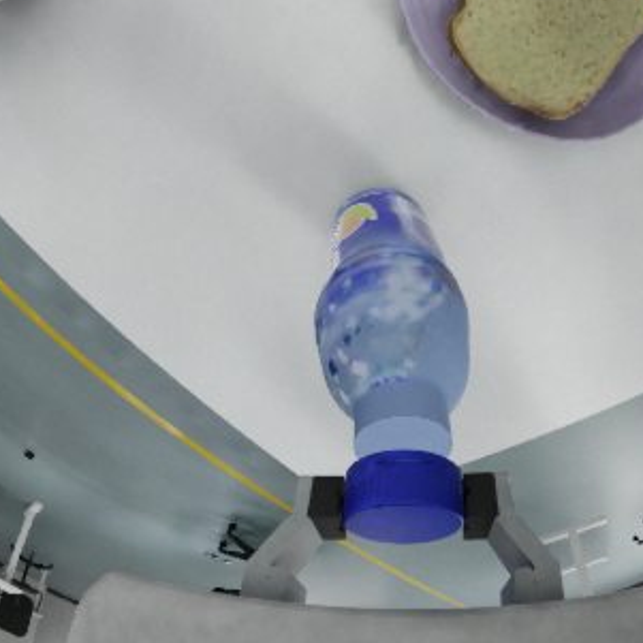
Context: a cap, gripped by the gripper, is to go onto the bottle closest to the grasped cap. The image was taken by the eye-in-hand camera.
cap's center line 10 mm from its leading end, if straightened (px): (405, 504)
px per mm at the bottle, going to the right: 2.9
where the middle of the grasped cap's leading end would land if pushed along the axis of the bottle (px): (402, 459)
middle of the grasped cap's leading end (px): (404, 479)
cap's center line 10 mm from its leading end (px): (404, 505)
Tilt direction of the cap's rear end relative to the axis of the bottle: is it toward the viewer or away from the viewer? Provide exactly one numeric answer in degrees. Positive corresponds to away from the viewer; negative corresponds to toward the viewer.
5
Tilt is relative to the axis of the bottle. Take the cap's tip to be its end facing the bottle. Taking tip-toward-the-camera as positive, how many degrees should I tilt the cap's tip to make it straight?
-5 degrees
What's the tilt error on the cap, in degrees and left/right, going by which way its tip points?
4° right
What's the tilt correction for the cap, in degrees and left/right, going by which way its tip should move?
4° left
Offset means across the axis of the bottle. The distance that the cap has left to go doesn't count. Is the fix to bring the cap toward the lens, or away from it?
Toward the lens, 6.7 mm.
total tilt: 6°
